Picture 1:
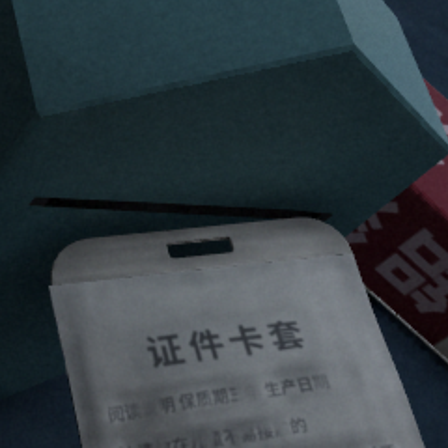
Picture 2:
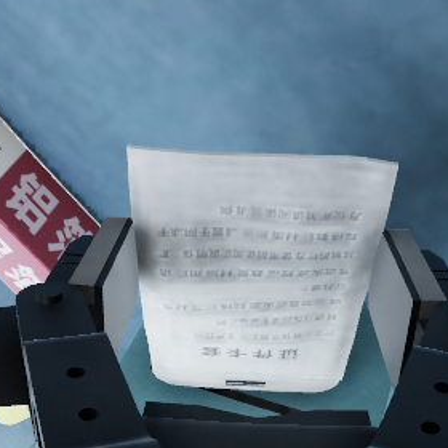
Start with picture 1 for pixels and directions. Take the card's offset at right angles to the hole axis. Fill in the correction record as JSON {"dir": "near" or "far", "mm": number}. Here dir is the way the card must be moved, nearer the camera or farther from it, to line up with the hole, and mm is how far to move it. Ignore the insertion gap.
{"dir": "near", "mm": 1.8}
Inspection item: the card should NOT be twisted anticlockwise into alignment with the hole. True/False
True
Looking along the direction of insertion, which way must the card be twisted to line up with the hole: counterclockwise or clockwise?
clockwise
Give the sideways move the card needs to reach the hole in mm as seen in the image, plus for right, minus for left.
+0.7 mm
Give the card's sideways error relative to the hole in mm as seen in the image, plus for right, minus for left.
-0.7 mm
